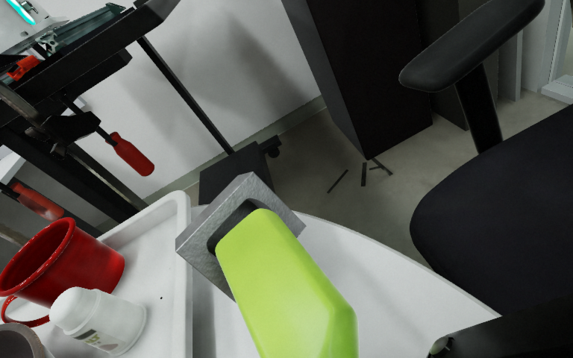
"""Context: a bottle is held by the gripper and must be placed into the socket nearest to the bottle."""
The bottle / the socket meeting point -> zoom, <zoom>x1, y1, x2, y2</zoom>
<zoom>170, 108, 420, 358</zoom>
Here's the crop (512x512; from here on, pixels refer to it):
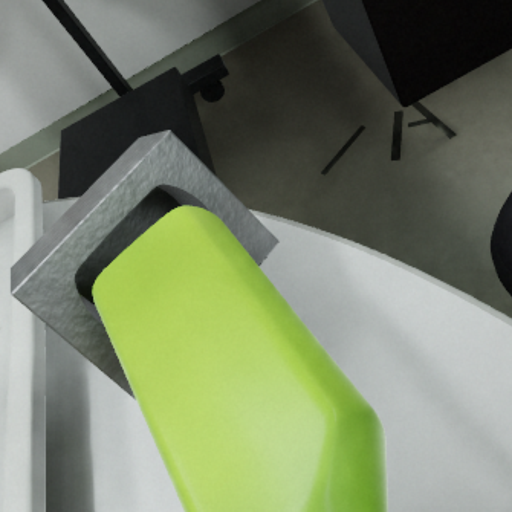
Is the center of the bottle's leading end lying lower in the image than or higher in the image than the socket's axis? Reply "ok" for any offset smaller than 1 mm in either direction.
ok
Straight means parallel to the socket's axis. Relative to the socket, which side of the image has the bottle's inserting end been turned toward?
Left
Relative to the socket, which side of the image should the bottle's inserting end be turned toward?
Right
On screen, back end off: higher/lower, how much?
Lower, 28°
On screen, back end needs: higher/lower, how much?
Higher, 28°
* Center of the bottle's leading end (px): [162, 264]
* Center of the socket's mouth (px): [153, 260]
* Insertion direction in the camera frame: [-0.37, 0.04, 0.93]
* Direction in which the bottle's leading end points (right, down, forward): [-0.46, -0.44, 0.77]
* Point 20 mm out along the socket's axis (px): [169, 270]
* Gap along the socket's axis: 9.1 mm
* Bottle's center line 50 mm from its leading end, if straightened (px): [216, 298]
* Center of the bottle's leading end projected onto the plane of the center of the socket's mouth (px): [155, 260]
